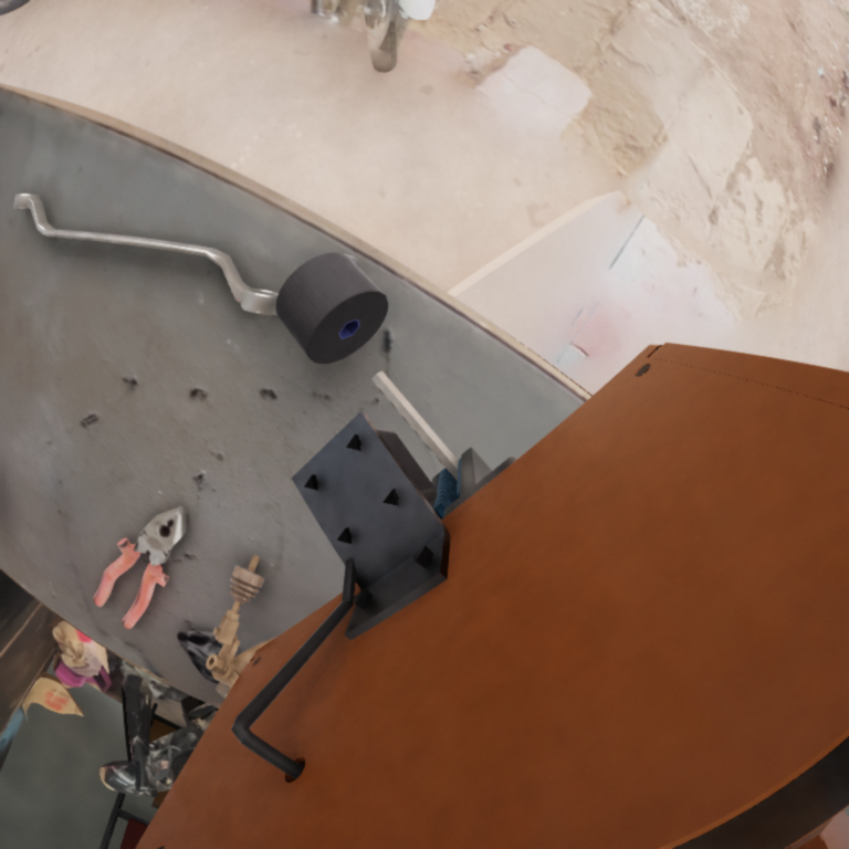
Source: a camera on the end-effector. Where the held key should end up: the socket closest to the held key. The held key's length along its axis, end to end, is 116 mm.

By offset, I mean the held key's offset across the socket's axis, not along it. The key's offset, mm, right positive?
-4.4 mm
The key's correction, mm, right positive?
4.4 mm
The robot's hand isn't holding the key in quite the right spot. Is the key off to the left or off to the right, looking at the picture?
It's off to the left.
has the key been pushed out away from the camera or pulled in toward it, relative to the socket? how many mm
pulled in toward the camera, 3.5 mm
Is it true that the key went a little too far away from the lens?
No
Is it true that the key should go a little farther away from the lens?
Yes
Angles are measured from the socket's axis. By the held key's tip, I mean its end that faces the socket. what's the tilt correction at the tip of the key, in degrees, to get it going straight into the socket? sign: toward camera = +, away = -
-9.0°
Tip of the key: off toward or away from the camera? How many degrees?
Toward, 9.0°
